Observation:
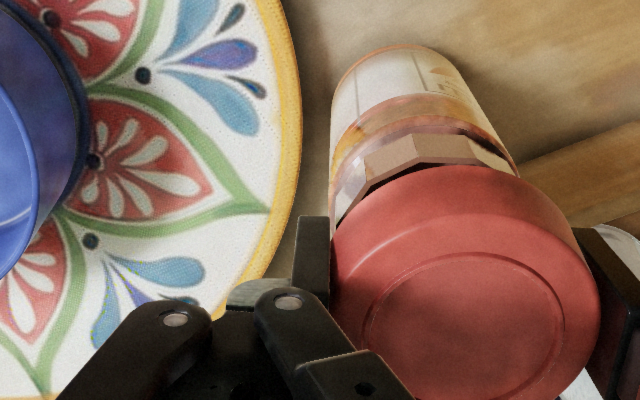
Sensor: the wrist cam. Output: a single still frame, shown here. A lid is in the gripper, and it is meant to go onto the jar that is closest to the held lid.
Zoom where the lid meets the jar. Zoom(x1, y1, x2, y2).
zoom(250, 40, 610, 400)
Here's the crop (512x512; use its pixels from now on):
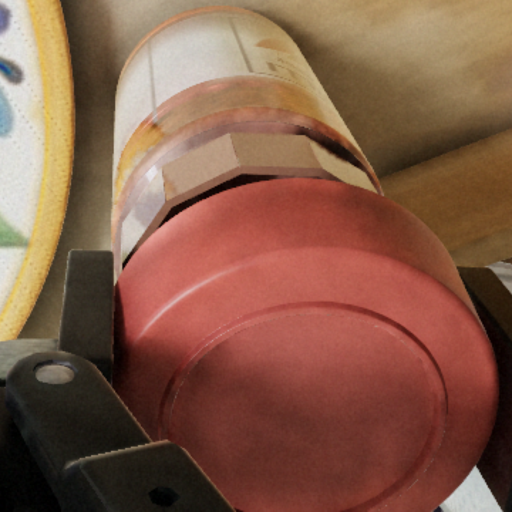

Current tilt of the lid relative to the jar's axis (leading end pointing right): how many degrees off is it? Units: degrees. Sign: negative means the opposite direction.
+1.7

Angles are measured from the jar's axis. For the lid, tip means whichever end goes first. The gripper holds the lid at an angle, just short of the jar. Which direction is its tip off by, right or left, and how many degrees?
Right, 1.7 degrees

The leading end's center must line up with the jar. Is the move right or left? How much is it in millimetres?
left, 0.7 mm

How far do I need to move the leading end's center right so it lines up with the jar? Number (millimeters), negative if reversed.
-0.7

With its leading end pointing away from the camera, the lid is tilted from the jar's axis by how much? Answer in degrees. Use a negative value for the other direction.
-4.3

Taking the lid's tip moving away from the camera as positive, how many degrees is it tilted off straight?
-4.3°

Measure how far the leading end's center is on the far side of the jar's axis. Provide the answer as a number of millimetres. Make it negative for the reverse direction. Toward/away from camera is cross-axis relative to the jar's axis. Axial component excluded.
+0.6

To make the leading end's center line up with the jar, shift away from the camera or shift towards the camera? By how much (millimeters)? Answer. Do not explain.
towards, 0.6 mm

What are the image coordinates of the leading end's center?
(282, 340)

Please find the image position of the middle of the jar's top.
(266, 303)

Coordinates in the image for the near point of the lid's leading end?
(234, 186)

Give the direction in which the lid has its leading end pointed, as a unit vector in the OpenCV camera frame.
[0.01, -0.48, 0.88]

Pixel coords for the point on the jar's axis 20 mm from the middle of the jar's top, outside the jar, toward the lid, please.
(285, 366)

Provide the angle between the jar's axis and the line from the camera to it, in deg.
29.4°

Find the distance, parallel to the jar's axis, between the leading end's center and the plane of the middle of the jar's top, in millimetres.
11.7 mm

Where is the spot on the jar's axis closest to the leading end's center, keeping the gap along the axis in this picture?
(276, 338)

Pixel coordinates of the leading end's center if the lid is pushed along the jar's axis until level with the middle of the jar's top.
(271, 304)

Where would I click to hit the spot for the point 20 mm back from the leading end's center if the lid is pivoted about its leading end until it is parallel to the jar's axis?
(305, 413)
